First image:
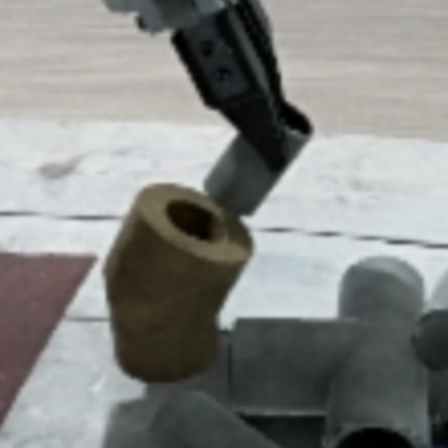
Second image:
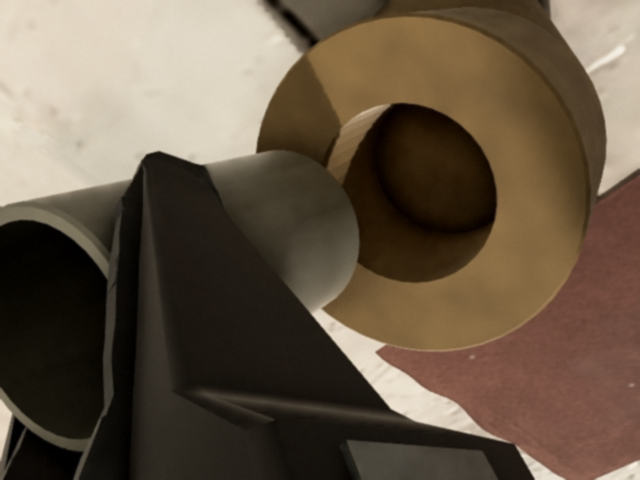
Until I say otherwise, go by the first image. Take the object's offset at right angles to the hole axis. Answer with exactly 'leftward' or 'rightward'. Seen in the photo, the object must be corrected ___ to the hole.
leftward

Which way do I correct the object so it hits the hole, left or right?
left

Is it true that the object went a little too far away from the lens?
Yes

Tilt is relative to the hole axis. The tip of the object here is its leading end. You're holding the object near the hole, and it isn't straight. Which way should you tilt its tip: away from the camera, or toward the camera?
toward

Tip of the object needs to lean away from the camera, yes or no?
No

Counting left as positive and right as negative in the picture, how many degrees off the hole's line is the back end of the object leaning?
-6°

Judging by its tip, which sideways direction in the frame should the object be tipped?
Right
